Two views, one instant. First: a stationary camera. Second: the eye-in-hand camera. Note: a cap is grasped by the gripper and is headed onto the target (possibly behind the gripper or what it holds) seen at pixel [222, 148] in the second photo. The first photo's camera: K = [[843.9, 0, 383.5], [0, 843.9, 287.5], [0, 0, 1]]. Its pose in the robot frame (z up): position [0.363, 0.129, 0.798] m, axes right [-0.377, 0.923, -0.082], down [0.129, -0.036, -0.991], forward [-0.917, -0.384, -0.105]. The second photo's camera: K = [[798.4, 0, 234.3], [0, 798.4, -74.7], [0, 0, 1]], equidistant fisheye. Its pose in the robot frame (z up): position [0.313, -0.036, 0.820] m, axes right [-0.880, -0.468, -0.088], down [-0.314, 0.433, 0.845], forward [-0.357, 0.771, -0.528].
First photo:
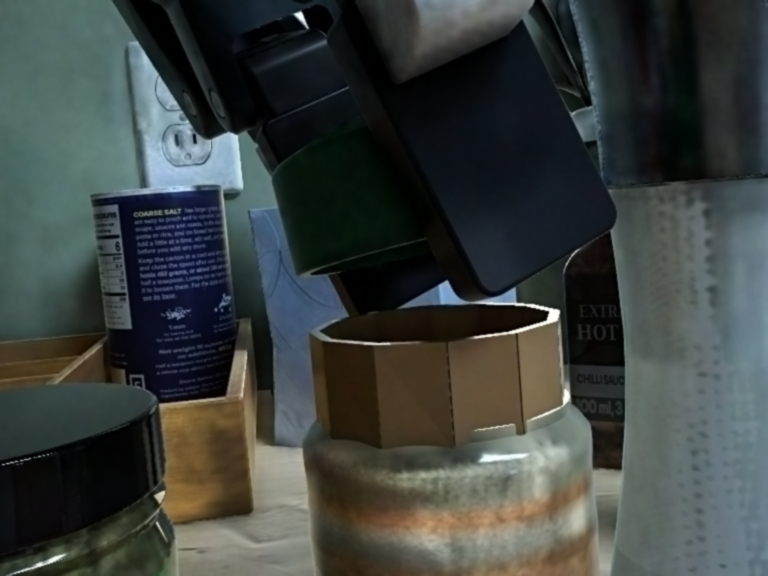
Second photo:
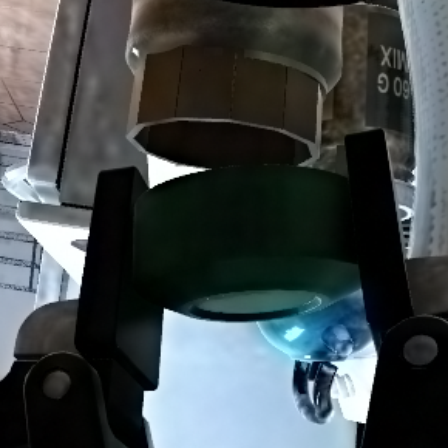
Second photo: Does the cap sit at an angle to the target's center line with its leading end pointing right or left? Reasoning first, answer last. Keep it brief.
Leading end at (248, 207)
10 mm back along its center line: (252, 260)
If it were straight, that would be at (244, 262)
The difference has a component of 7.7 px right
At about 5.77 px/mm, that's 7.7 / 5.77 = 1.3 mm
Its rear end leans asin(1.3 / 10) = 7° that way, so its leading end points left
So: left
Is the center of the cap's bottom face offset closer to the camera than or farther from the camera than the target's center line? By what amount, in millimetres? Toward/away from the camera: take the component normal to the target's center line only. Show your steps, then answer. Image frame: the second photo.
The second photo: leading end at (248, 207), target at (222, 148)
The first photo: leading end at (432, 245), target at (434, 321)
Let g be the gap along the axis, d the offset away from the second photo's camera, and s the offset to the right in the second photo
s ≈ 5.6 mm
In the second photo it looks 10.2 mm out along the axis: 0.96 g + 0.27 d - 0.01 s = 10.2
In the first photo it looks 0.6 mm across the axis (right is positive): 0.99 d - 0.13 s = 0.6
Solving: g = 10.3 mm, d = 1.3 mm
So: 1.3 mm farther
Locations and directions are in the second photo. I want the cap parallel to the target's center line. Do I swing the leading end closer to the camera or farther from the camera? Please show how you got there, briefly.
If it were straight, the cap would be seen about 78° from end-on
It's seen about 70° from end-on
Its rear end leans 78 - 70 = 8° closer to the camera, so its leading end points farther from the camera
So: closer
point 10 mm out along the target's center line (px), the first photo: (428, 250)
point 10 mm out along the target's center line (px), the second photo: (217, 201)
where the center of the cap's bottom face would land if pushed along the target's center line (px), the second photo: (253, 153)
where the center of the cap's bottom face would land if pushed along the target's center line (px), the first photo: (437, 315)
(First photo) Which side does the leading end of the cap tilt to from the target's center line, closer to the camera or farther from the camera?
closer
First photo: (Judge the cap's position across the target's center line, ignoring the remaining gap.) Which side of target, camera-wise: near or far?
Far.
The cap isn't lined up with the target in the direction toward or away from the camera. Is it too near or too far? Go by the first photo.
Too far
